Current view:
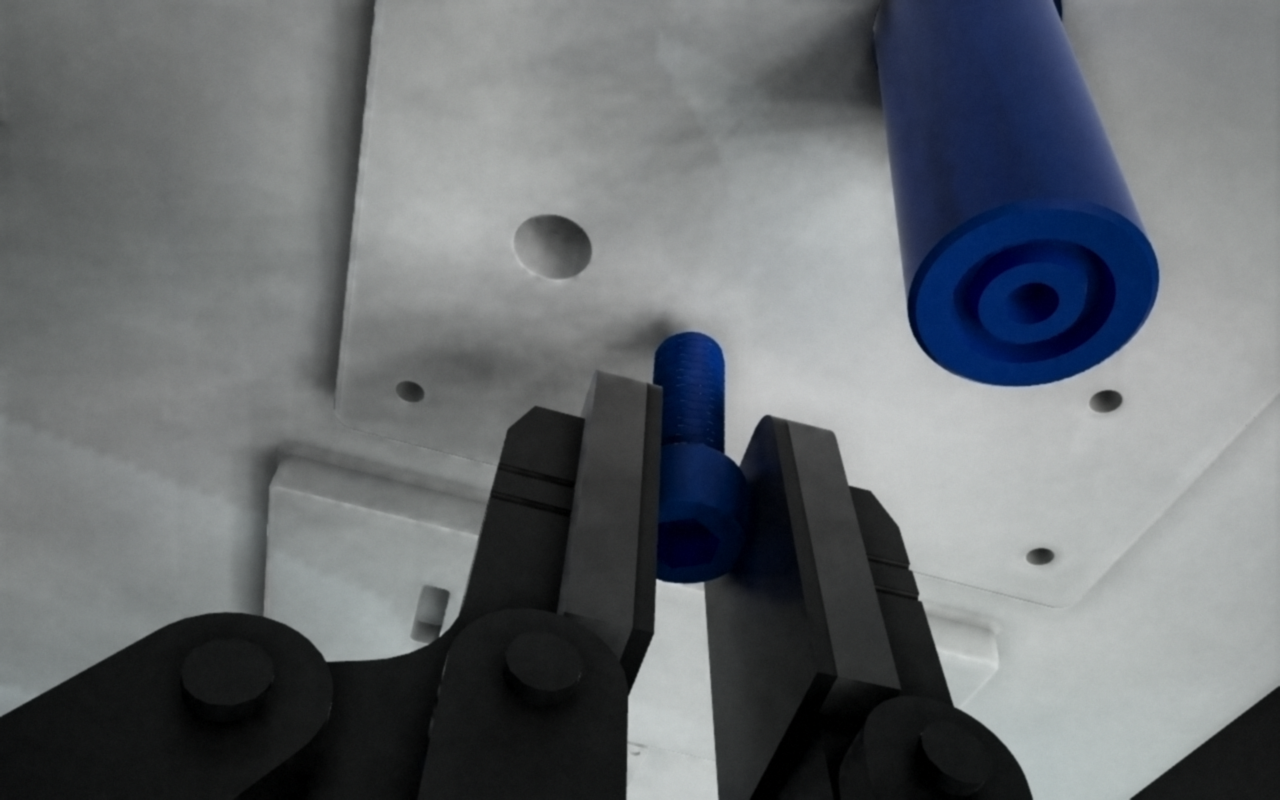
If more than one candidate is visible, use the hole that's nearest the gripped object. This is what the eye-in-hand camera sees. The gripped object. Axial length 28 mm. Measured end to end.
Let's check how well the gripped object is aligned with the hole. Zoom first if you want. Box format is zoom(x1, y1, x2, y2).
zoom(390, 130, 1020, 760)
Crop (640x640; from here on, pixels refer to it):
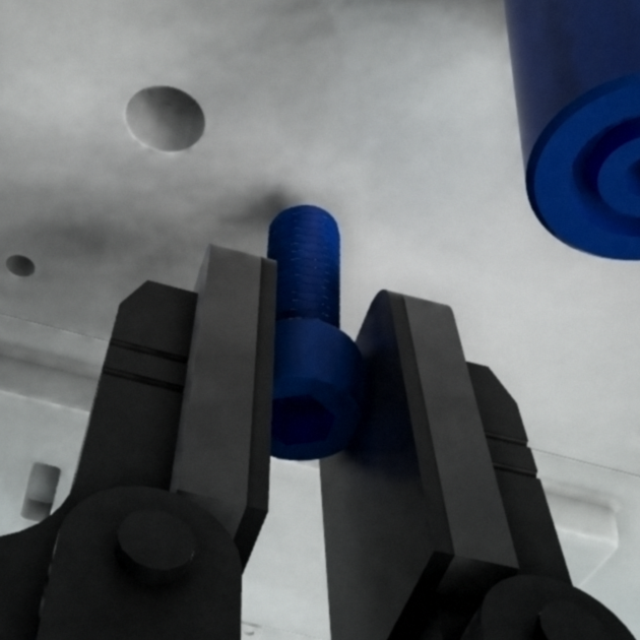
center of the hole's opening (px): (164,120)
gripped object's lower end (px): (304,232)
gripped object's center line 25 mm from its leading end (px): (298,397)
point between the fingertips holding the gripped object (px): (300,388)
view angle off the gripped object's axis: 40.5°
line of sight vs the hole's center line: 37.2°
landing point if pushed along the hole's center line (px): (307,200)

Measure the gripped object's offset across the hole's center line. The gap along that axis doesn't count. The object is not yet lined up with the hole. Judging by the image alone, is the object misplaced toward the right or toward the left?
Toward the right

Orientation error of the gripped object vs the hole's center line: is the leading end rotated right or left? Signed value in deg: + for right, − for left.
-2.2

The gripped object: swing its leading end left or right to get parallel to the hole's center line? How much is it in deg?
right, 2.2°

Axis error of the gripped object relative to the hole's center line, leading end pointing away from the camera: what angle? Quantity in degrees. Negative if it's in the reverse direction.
+1.4

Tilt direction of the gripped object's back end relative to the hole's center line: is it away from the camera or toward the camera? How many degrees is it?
toward, 1.4°

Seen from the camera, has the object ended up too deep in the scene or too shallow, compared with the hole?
Too deep
